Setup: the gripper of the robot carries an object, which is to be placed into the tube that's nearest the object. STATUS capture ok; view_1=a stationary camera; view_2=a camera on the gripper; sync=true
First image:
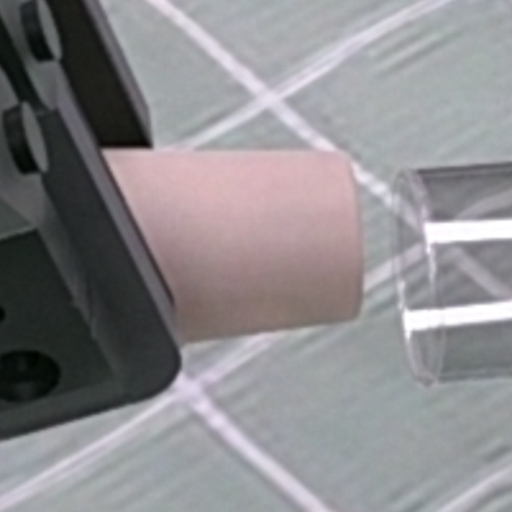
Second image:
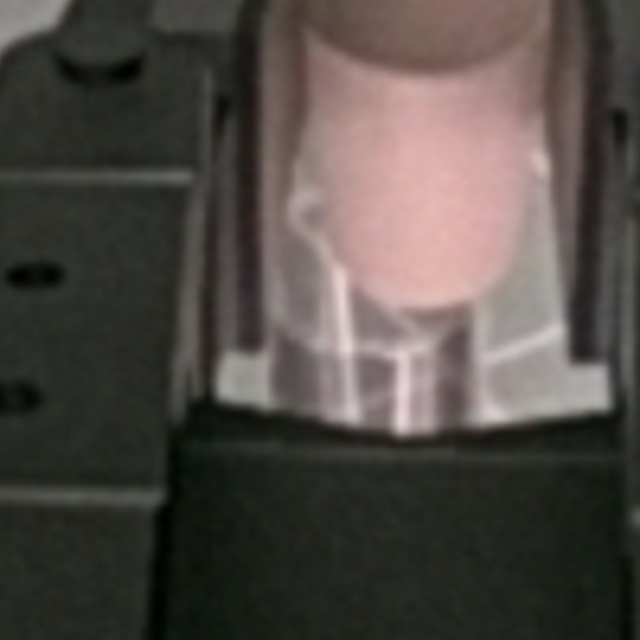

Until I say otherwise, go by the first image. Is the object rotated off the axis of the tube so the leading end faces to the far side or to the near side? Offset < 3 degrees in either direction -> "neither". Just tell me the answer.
neither
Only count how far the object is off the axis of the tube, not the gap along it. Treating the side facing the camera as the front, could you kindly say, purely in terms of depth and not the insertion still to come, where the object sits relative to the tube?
Behind it
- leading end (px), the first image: x=352, y=235
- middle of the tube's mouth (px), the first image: x=409, y=278
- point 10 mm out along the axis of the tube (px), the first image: x=298, y=287
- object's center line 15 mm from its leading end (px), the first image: x=186, y=246
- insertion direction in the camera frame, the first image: [1.00, -0.07, 0.06]
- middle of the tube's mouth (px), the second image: x=371, y=260
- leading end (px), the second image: x=423, y=239
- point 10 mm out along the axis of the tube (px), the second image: x=368, y=178
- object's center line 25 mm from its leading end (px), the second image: x=427, y=14
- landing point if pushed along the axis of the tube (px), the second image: x=423, y=275
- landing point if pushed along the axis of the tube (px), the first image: x=401, y=231
